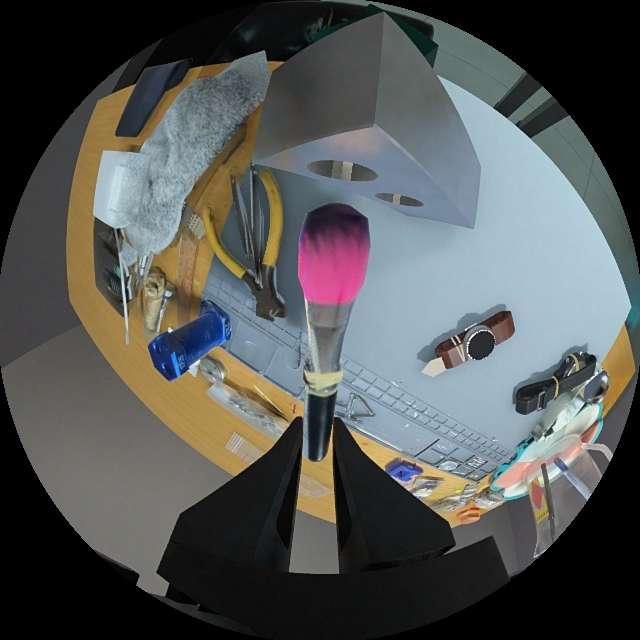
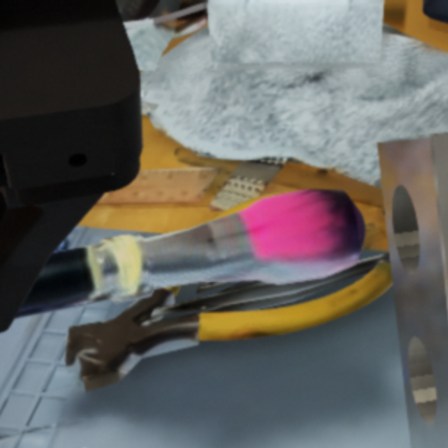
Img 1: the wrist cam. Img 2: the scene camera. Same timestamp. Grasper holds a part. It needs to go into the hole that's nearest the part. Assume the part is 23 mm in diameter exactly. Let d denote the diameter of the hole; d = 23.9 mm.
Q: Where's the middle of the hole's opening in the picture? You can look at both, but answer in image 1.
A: (342, 171)

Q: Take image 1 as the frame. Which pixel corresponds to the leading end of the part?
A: (337, 204)

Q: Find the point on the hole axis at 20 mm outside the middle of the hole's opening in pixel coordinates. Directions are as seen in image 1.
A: (334, 226)

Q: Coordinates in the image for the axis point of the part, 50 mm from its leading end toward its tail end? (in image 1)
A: (325, 346)

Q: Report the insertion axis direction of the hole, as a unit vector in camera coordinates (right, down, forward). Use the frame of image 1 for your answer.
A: [0.13, -0.91, -0.38]

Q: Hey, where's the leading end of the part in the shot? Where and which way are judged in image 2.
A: (361, 225)

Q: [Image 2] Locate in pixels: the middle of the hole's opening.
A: (405, 230)

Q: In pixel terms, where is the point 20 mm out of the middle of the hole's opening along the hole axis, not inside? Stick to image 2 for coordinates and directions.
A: (332, 240)

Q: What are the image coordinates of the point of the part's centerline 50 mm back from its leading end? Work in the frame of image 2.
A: (168, 260)

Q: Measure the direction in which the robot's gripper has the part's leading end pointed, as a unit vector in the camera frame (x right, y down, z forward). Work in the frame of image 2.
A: [0.95, -0.18, 0.25]

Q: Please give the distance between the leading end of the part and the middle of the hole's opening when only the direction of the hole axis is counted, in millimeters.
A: 12.7 mm

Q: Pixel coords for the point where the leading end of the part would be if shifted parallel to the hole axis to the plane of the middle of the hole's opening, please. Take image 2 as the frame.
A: (407, 218)

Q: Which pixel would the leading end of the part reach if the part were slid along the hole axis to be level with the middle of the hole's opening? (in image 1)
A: (343, 168)

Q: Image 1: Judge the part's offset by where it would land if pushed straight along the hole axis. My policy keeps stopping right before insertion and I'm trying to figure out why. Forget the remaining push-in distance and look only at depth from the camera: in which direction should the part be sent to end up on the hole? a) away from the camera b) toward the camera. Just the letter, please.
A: a

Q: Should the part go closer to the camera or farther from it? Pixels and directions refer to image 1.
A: Farther

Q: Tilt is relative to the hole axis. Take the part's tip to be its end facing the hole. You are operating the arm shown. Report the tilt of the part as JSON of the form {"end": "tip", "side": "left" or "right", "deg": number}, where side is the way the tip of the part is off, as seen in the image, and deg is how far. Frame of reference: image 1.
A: {"end": "tip", "side": "left", "deg": 4}

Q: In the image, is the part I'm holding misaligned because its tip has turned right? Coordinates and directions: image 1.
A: No

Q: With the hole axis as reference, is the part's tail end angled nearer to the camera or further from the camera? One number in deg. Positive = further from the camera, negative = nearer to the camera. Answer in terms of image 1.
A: -1

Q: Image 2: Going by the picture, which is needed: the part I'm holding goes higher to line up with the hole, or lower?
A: lower

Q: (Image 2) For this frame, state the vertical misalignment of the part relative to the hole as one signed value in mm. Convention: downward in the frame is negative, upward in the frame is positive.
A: +3.0 mm
